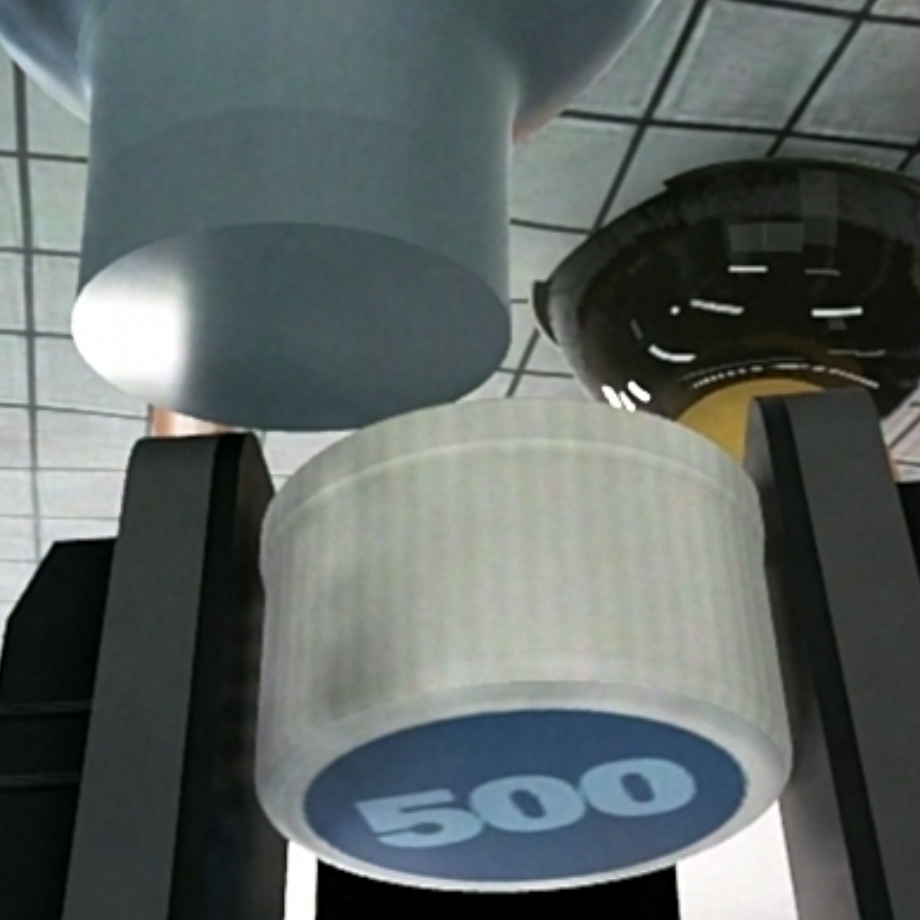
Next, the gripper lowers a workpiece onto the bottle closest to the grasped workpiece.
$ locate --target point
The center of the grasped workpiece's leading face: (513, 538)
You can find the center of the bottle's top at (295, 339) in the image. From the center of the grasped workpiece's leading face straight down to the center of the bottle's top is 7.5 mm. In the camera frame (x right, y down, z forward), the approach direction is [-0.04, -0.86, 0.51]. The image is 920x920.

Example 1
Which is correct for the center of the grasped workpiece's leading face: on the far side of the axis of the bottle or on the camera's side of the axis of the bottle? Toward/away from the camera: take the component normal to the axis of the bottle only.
far side
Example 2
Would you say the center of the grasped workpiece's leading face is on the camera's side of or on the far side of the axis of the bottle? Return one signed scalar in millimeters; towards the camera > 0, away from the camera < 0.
-12.4
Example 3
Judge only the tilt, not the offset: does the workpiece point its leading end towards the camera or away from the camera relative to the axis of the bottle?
away
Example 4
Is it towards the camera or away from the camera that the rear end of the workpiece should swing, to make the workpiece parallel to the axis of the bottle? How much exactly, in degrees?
9° away
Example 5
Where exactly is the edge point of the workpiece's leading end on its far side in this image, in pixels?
(502, 653)
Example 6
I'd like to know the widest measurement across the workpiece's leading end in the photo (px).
500
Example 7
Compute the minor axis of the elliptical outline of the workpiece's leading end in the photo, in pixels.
257
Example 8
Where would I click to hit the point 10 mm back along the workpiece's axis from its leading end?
(520, 687)
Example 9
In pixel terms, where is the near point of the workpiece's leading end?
(527, 393)
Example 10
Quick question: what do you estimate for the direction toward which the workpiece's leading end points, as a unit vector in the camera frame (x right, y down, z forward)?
[-0.05, -0.77, 0.64]
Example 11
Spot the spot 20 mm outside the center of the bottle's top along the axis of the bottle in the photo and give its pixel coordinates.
(282, 679)
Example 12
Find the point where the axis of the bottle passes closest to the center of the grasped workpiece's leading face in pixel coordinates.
(290, 457)
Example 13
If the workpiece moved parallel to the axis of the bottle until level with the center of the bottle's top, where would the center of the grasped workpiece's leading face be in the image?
(509, 431)
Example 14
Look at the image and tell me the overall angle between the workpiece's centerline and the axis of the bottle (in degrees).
9
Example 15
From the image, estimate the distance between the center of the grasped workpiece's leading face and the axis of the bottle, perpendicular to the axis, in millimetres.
18.1
